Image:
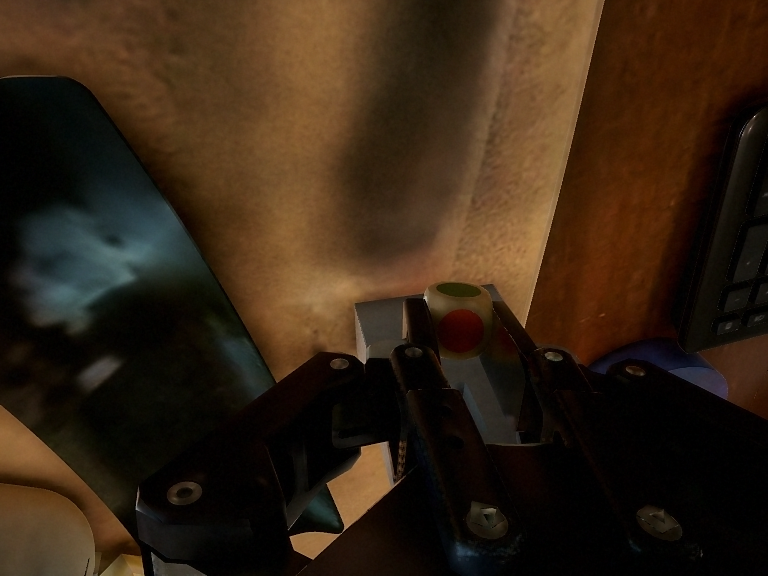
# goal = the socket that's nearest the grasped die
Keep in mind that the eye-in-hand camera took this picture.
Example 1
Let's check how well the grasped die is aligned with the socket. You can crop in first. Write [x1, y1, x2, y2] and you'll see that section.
[300, 230, 540, 470]
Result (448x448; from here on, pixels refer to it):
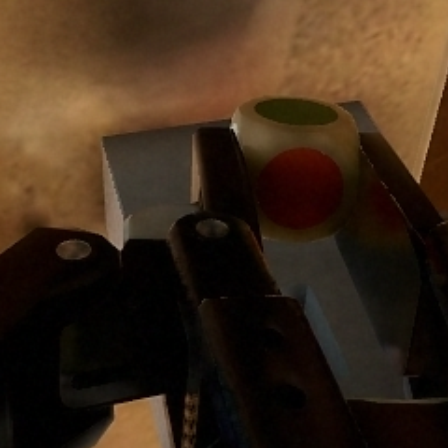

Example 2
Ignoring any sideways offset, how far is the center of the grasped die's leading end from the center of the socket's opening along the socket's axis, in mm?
27.0 mm

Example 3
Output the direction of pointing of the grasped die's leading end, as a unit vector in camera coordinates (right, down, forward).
[-0.05, 0.95, 0.31]

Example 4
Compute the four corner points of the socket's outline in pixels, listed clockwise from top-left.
(198, 301), (309, 282), (352, 375), (230, 399)

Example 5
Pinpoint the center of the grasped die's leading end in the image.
(284, 219)

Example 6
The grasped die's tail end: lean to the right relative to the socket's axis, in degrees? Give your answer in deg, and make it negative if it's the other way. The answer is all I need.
0

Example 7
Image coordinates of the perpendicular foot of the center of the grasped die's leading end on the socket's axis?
(281, 238)

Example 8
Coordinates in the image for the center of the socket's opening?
(272, 337)

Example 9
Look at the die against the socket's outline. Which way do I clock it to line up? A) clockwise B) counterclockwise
B

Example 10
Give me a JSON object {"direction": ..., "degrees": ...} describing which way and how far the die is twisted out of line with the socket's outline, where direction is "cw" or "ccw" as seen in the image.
{"direction": "cw", "degrees": 11}

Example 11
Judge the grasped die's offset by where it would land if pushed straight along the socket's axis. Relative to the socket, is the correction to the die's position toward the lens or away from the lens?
Toward the lens

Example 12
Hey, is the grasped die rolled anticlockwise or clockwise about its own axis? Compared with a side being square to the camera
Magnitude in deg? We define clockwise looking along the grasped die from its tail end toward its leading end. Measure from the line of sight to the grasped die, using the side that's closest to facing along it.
11° anticlockwise

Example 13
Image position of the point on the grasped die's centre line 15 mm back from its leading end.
(292, 143)

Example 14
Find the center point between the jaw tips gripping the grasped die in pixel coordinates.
(286, 180)

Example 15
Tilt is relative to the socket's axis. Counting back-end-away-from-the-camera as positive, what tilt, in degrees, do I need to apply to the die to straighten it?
-19 degrees

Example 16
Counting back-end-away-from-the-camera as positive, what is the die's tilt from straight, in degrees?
19 degrees

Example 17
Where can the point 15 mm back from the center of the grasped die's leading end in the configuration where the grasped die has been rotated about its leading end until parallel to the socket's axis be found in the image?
(290, 156)

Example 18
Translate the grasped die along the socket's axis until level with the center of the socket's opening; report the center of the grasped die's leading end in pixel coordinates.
(275, 317)
